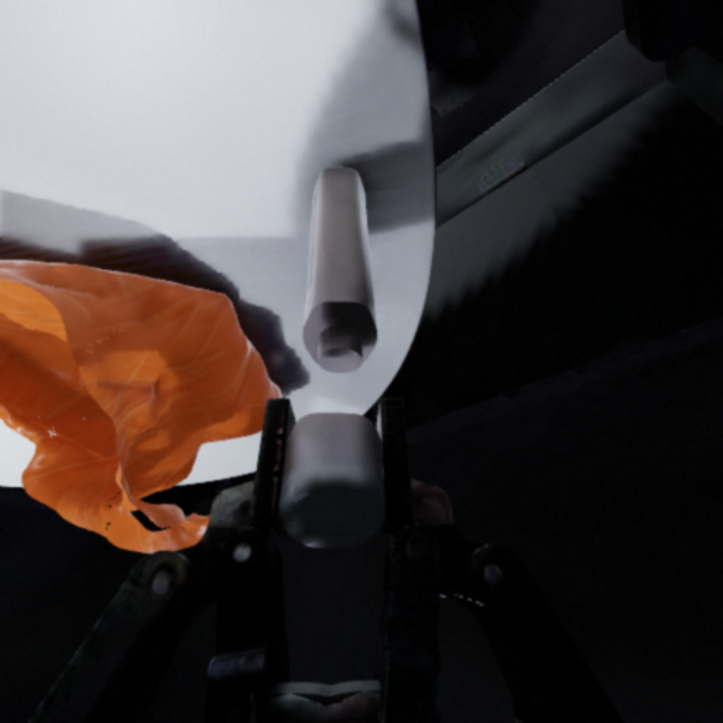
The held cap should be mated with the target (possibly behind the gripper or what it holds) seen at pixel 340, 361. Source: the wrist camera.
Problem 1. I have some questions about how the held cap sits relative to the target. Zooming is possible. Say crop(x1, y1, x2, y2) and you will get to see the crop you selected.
crop(180, 290, 480, 590)
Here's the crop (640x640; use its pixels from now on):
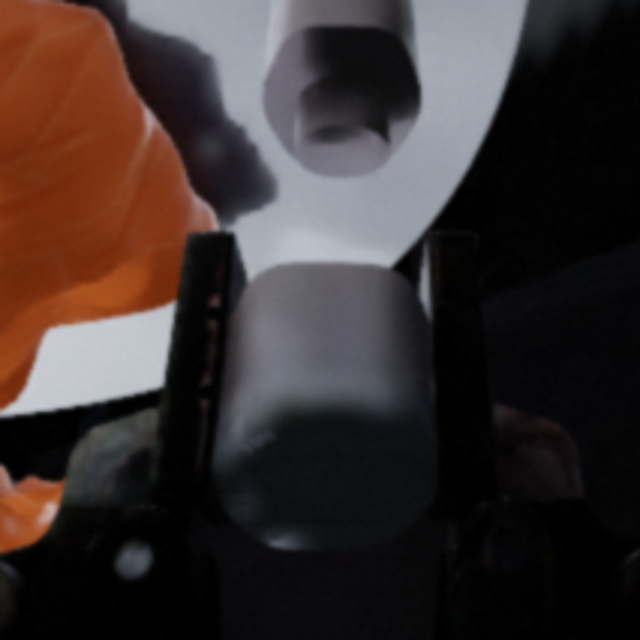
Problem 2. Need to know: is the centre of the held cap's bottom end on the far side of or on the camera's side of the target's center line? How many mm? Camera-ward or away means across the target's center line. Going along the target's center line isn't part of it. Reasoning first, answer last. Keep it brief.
Leading end at (330, 352), target at (342, 154)
Gap along the axis ≈ 42.3 mm
Pushed straight on, it lands at (333, 126)
Its miss has a component of 27.2 px towards the camera
Scale that way ≈ 3.13 px/mm
Offset = 27.2 / 3.13 = 8.7 mm
=> camera's side, 8.7 mm
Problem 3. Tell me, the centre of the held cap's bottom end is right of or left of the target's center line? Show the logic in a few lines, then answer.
Leading end at (330, 352), target at (342, 154)
Gap along the axis ≈ 42.3 mm
Pushed straight on, it lands at (333, 126)
Its miss has a component of 9.6 px left
Scale that way ≈ 5.41 px/mm
Offset = 9.6 / 5.41 = 1.8 mm
=> left
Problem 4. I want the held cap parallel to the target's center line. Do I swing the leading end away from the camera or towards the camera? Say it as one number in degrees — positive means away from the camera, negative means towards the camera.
-10
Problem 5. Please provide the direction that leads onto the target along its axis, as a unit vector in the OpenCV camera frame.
[-0.03, -0.82, 0.57]
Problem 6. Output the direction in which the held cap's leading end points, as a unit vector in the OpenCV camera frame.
[-0.02, -0.71, 0.70]
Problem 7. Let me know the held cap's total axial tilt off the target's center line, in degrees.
10 deg
